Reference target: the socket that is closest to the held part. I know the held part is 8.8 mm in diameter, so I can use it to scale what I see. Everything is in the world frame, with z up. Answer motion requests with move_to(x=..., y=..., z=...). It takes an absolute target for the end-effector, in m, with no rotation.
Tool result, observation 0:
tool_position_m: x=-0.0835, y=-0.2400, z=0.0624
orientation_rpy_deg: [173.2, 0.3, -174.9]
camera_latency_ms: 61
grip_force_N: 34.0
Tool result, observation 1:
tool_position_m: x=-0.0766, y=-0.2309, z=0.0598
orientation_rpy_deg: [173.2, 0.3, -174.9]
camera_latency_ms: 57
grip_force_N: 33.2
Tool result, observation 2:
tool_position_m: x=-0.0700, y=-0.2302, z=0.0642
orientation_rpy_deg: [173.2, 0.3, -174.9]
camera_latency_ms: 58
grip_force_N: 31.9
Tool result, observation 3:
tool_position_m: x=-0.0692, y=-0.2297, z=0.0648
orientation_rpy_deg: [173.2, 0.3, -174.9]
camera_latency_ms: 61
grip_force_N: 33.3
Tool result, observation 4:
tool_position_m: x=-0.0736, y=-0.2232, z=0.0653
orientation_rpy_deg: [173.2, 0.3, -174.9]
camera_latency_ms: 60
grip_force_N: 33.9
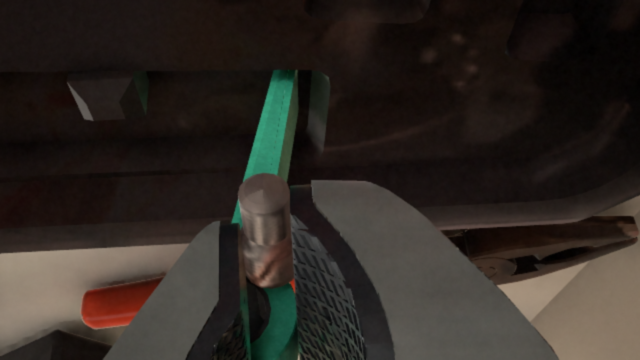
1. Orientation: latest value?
[173.2, 0.3, -174.9]
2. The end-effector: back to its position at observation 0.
move_to(x=-0.0835, y=-0.2400, z=0.0624)
